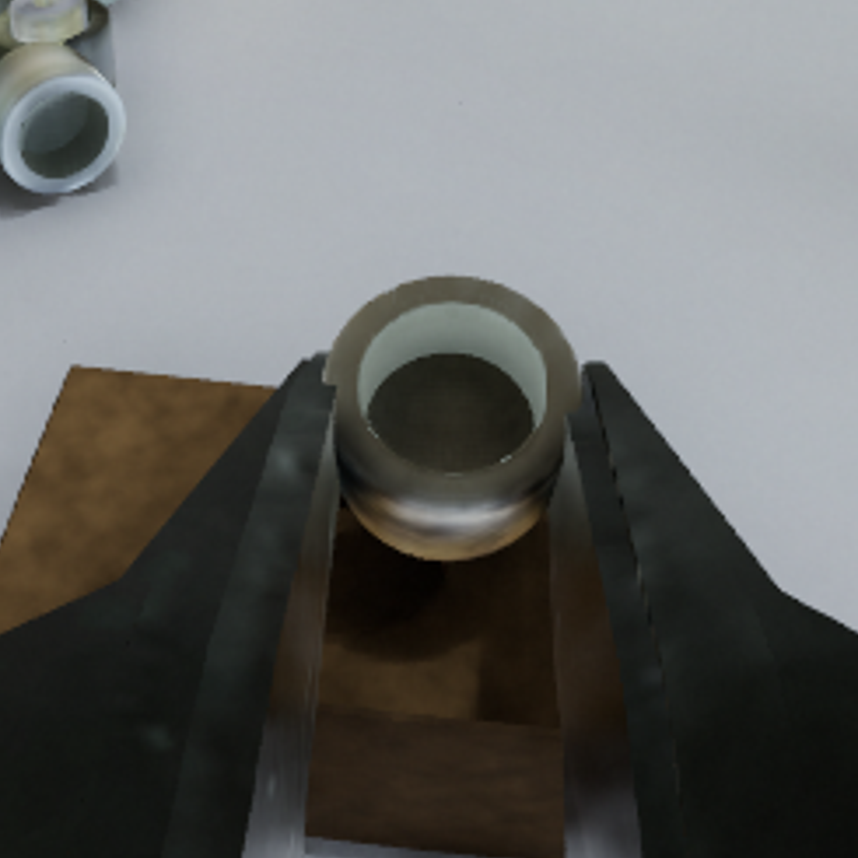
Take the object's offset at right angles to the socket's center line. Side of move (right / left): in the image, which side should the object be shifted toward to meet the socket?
Left

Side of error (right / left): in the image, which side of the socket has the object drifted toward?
Right

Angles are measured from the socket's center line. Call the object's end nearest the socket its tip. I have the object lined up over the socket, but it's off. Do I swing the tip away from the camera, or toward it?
Toward the camera.

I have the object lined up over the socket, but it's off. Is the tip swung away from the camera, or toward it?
Away from the camera.

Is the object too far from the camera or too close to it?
Too far from the camera, by 1.5 mm.

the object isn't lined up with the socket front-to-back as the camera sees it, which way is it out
back, away from the camera
